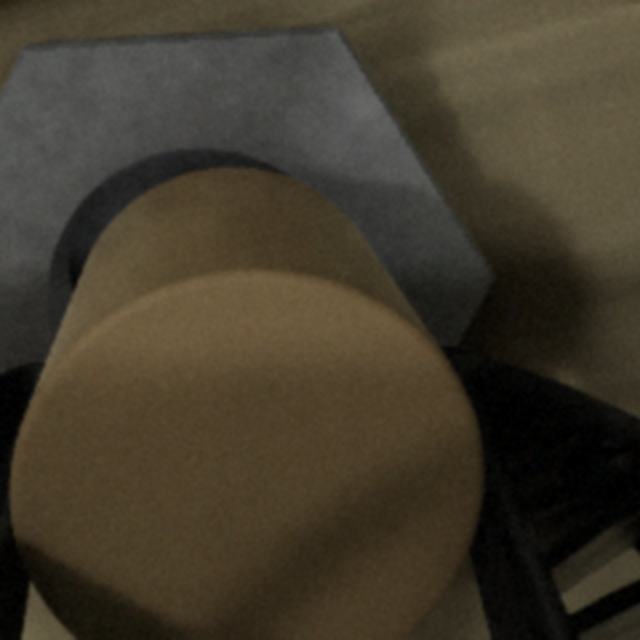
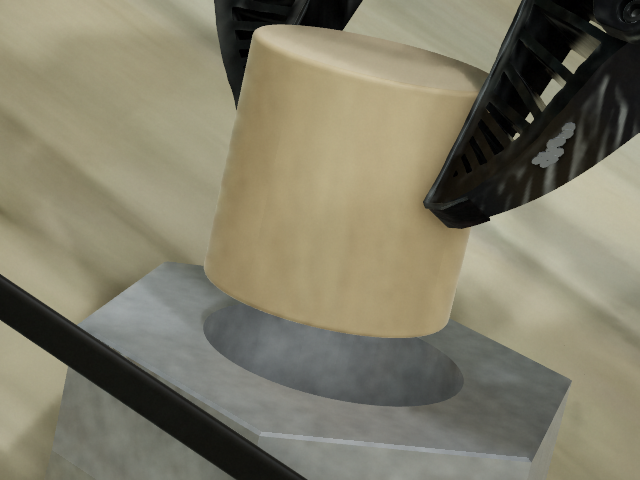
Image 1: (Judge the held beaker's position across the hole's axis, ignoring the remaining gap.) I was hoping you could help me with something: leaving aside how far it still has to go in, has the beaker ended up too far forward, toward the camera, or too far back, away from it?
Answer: forward

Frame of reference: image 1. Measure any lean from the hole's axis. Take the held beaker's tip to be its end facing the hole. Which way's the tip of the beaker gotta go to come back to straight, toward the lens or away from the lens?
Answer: Away

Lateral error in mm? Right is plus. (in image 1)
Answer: 6.0 mm
